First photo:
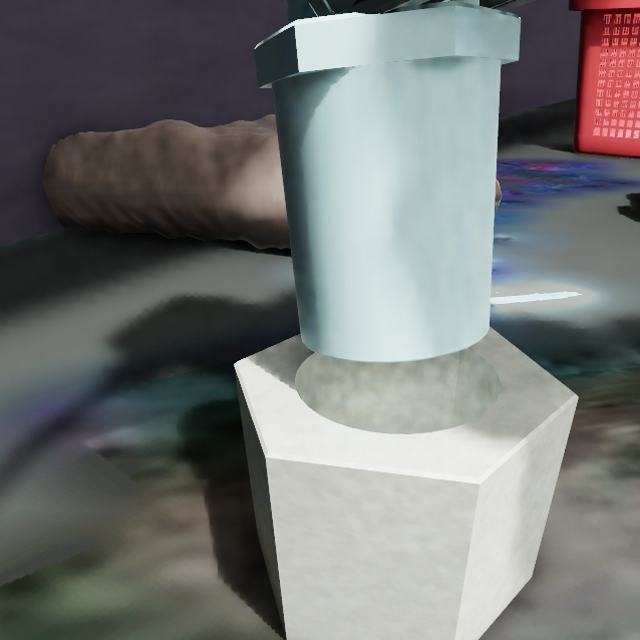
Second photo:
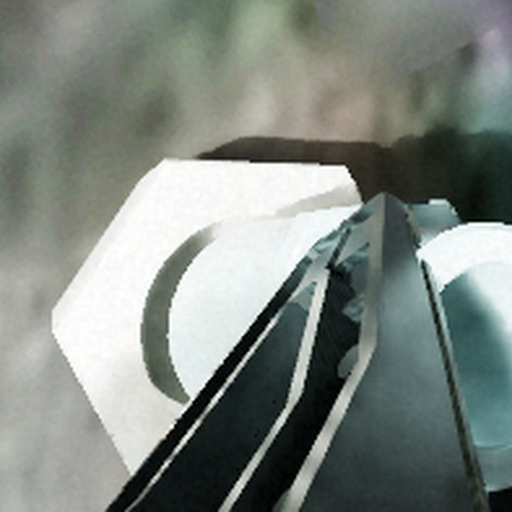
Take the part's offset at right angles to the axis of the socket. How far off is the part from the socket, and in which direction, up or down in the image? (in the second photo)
0.8 mm up

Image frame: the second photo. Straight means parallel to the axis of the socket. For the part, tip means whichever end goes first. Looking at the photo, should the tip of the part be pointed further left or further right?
It should be pointed further right.

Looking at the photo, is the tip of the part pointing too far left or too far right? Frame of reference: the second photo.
It's pointing too far left.

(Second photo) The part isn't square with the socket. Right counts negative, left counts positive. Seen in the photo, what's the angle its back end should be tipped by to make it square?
8°
